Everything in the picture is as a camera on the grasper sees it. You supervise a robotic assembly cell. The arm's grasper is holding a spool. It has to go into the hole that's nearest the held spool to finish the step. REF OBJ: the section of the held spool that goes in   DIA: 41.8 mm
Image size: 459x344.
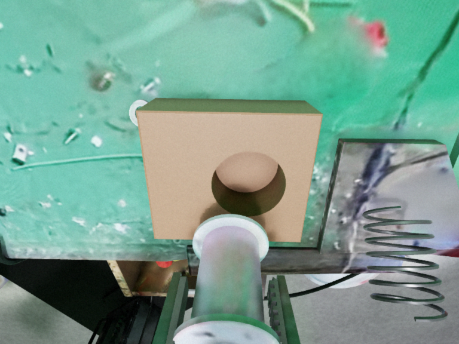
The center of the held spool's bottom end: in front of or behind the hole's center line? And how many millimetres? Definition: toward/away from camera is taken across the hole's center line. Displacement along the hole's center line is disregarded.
25 mm behind
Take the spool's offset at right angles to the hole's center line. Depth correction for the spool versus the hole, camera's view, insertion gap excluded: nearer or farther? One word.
nearer
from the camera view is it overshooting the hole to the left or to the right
to the left
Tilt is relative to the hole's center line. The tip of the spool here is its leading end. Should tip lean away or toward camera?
away
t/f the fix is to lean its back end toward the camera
true
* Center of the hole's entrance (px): [248, 186]
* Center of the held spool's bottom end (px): [230, 242]
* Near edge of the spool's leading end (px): [228, 213]
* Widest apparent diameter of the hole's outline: 75 px
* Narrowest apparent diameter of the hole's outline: 65 px
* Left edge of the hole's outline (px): [211, 187]
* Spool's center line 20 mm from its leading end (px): [229, 273]
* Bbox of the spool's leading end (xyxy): [193, 214, 268, 267]
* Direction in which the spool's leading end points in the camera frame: [0.03, -0.52, 0.86]
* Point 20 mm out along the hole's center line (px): [250, 205]
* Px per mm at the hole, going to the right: 1.7
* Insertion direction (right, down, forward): [0.02, -0.44, 0.90]
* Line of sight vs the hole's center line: 29°
